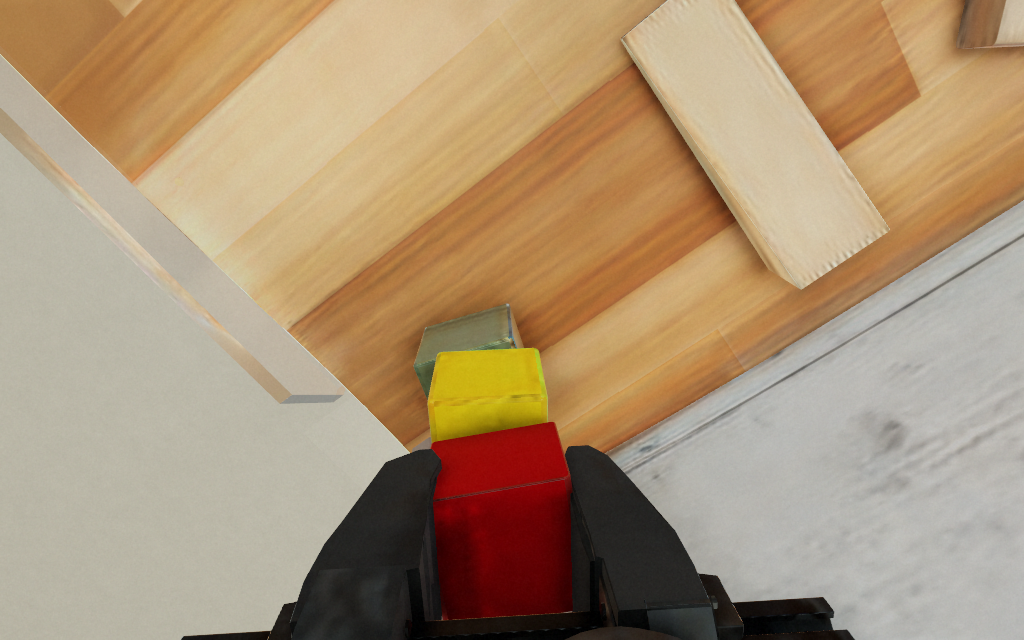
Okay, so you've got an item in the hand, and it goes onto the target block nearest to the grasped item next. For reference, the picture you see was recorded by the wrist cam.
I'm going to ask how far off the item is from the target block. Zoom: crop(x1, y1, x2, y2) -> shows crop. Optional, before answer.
crop(380, 300, 720, 640)
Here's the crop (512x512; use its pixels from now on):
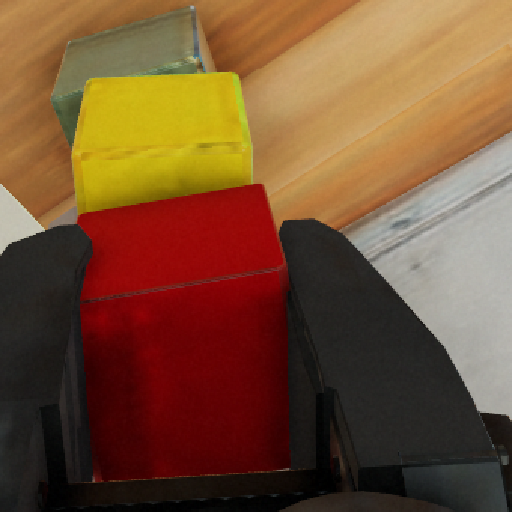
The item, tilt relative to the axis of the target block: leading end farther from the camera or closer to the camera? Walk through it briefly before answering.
If it were straight, the item would be seen about 38° from end-on
It's seen about 27° from end-on
Its rear end leans 38 - 27 = 11° closer to the camera, so its leading end points farther from the camera
Answer: Farther
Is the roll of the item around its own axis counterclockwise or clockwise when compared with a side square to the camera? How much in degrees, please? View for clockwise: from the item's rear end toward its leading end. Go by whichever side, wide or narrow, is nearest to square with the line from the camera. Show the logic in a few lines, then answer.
Across its leading end, its midline runs from [94, 294] to [276, 263]
Square to the camera, that would run from [92, 282] to [277, 275]
So it's rolled about 8° counterclockwise
Answer: 8° counterclockwise
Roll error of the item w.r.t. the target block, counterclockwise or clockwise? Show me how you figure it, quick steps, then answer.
Across its leading end, its midline runs from [94, 294] to [276, 263]
Matched to the target block, that would run from [92, 283] to [277, 274]
So it's rolled about 7° counterclockwise
Answer: Counterclockwise
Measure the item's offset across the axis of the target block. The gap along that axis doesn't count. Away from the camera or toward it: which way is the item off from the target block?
away
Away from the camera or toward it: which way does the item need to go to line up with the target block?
toward
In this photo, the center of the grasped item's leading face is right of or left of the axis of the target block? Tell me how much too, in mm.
3.0 mm right
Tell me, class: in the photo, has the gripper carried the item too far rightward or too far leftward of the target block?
It has carried it too far rightward.
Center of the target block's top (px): [166, 227]
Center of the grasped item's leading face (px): [185, 279]
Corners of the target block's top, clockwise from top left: [69, 153], [253, 144], [255, 295], [85, 303]
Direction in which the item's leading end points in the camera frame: [-0.03, -0.19, 0.98]
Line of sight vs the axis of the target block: 35°
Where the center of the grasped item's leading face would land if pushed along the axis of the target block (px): [184, 254]
